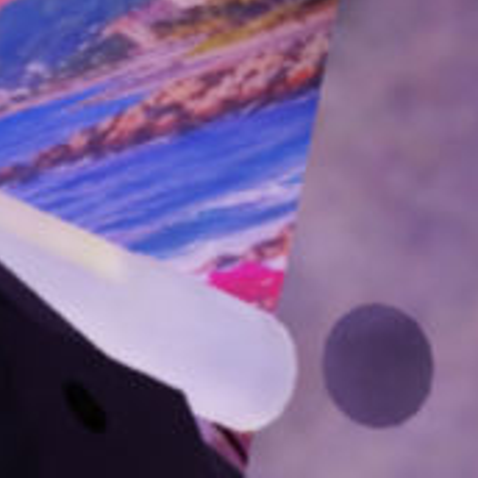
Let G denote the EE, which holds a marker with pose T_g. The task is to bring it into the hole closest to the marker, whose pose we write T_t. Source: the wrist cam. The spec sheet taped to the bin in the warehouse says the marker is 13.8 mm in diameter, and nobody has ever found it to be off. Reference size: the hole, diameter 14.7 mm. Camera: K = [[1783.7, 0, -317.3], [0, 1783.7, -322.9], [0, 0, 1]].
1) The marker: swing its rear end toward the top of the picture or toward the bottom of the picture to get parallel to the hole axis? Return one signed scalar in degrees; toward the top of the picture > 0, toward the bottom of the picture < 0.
-2
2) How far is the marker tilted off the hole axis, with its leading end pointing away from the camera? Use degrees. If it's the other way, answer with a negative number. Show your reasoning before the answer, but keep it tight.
If it were straight, the marker would be seen about 32° from end-on
It's seen about 39° from end-on
Its rear end leans 39 - 32 = 7° further from the camera, so its leading end points nearer to the camera
Final answer: -7
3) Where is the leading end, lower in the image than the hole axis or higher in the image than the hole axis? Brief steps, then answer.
Leading end at (253, 372), hole at (376, 365)
Gap along the axis ≈ 22.4 mm
Pushed straight in, it lands at (350, 410)
Its miss has a component of 52.6 px toward the bottom of the picture
Scale that way ≈ 8.26 px/mm
Offset = 52.6 / 8.26 = 6.4 mm
Final answer: lower
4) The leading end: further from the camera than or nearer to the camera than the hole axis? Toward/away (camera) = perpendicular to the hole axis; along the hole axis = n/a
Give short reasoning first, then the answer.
Leading end at (253, 372), hole at (376, 365)
Gap along the axis ≈ 22.4 mm
Pushed straight in, it lands at (350, 410)
Its miss has a component of 12.8 px further from the camera
Scale that way ≈ 7.78 px/mm
Offset = 12.8 / 7.78 = 1.6 mm
Final answer: further
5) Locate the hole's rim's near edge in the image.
(432, 387)
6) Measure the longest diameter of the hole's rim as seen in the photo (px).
126
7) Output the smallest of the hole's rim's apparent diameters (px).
110
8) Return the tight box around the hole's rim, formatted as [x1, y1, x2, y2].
[322, 304, 432, 427]
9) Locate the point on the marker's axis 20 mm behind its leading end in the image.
(141, 322)
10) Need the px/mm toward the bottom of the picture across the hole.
8.2
